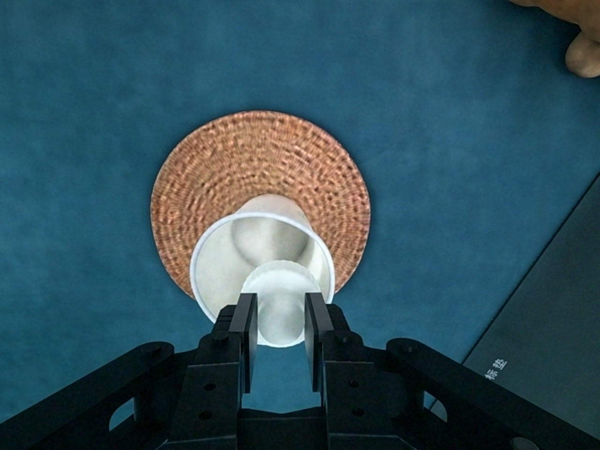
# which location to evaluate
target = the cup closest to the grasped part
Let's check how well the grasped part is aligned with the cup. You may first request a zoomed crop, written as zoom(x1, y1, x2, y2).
zoom(120, 110, 400, 390)
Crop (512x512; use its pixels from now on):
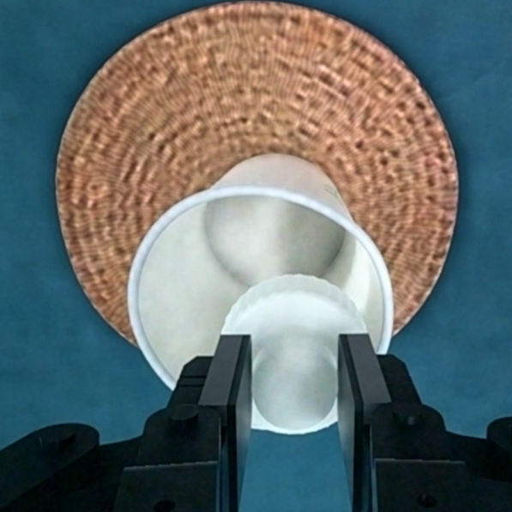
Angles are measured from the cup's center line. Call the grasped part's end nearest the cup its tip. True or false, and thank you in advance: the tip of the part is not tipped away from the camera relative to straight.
False
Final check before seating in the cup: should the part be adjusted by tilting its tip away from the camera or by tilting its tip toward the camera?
It should be adjusted by tilting its tip 7° toward the camera.
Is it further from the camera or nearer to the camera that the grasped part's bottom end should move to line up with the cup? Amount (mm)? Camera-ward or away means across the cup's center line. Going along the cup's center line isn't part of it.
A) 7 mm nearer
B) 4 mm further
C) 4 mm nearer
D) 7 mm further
C
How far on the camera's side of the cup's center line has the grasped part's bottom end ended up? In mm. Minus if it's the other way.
-4
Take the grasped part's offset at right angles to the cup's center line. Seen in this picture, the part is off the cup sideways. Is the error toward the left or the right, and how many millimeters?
Toward the right, 10 mm
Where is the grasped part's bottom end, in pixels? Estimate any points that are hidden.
[294, 344]
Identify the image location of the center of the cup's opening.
[260, 315]
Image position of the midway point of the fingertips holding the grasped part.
[294, 386]
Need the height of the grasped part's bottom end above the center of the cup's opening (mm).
8
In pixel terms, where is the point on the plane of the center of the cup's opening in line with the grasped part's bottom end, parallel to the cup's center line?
[295, 329]
